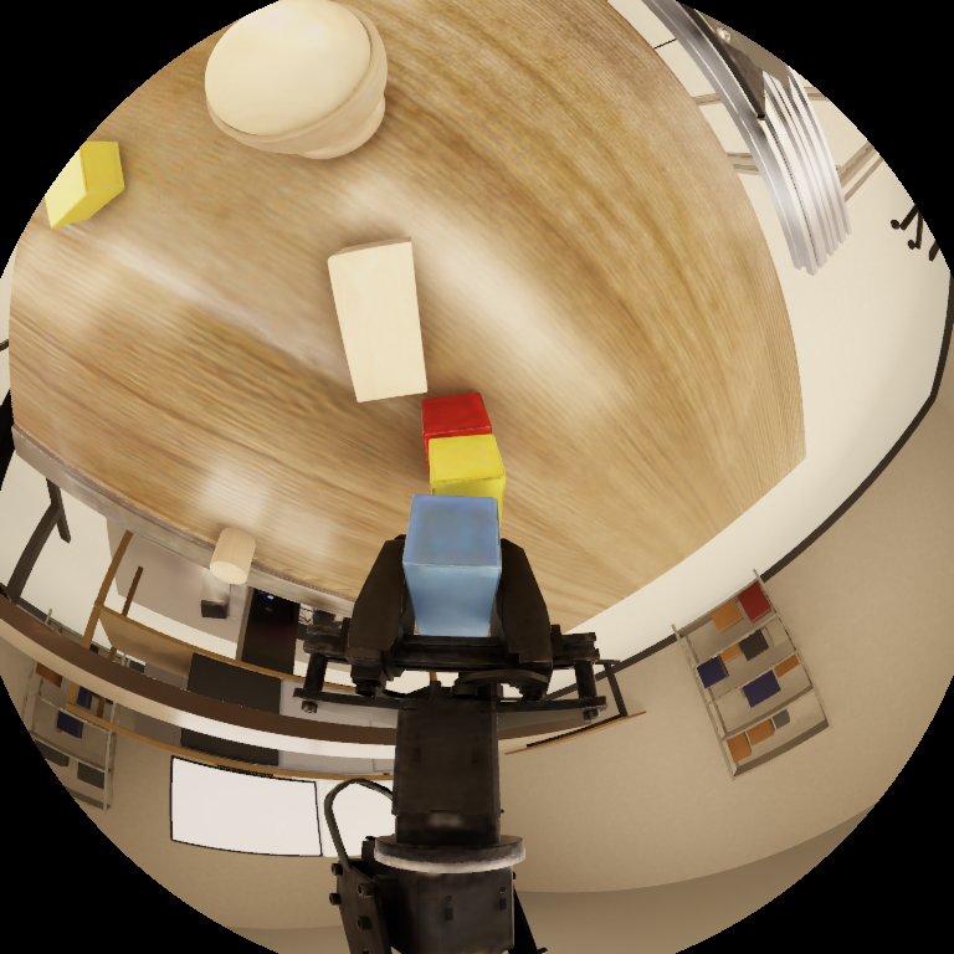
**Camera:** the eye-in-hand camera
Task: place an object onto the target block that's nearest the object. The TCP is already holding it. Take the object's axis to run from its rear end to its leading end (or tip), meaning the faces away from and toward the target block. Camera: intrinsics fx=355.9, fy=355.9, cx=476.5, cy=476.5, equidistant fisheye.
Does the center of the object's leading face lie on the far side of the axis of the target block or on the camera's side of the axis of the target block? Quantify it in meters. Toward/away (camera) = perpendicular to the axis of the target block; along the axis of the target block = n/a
0.003 m to the camera's side
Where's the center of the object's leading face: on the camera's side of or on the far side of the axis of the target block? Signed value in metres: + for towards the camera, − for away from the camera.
0.003
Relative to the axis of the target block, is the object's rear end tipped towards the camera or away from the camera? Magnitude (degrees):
0 degrees
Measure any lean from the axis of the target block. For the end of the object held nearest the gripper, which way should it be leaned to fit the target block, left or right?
right
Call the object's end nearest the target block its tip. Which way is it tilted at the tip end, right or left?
right
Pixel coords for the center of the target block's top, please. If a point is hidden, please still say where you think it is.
[468, 530]
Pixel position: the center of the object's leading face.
[455, 545]
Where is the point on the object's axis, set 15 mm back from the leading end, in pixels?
[453, 576]
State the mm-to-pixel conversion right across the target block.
2.3
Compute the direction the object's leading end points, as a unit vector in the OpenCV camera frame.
[0.00, -0.68, 0.73]
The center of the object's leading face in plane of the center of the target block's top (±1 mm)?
no
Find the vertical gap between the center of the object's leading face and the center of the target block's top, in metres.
0.009
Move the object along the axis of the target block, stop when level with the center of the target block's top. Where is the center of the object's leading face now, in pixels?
[452, 528]
